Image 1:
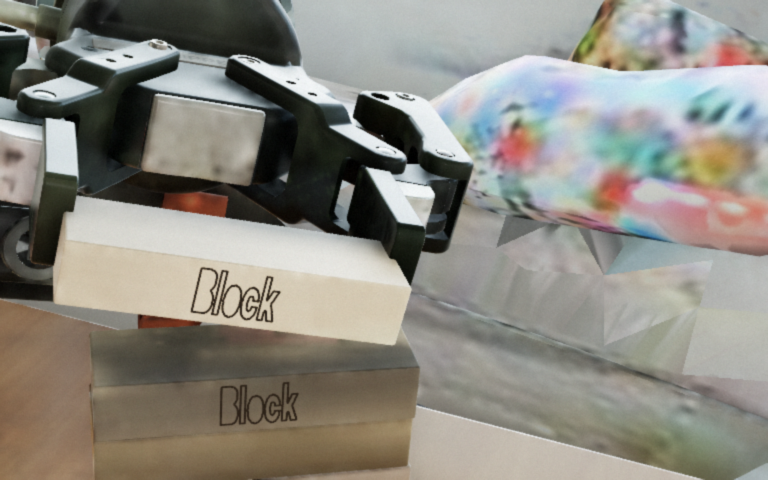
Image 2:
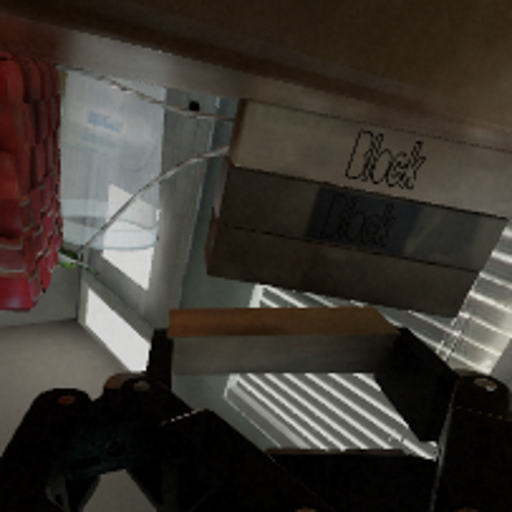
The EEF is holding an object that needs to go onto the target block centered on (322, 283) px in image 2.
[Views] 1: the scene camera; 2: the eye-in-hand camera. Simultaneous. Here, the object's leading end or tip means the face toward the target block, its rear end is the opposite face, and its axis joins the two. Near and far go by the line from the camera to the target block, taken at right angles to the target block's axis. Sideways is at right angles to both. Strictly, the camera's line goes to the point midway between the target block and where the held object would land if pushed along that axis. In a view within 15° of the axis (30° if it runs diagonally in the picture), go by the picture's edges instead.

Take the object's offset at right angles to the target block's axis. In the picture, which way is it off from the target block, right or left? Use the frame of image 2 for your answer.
left
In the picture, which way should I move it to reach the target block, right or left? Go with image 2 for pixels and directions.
right
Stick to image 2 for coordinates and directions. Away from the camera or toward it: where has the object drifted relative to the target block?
Away from it
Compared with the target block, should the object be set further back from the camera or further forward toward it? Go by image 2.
Further forward
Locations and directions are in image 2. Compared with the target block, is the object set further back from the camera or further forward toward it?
Further back
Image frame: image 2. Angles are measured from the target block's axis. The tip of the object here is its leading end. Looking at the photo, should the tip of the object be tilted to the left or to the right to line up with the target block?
To the right.
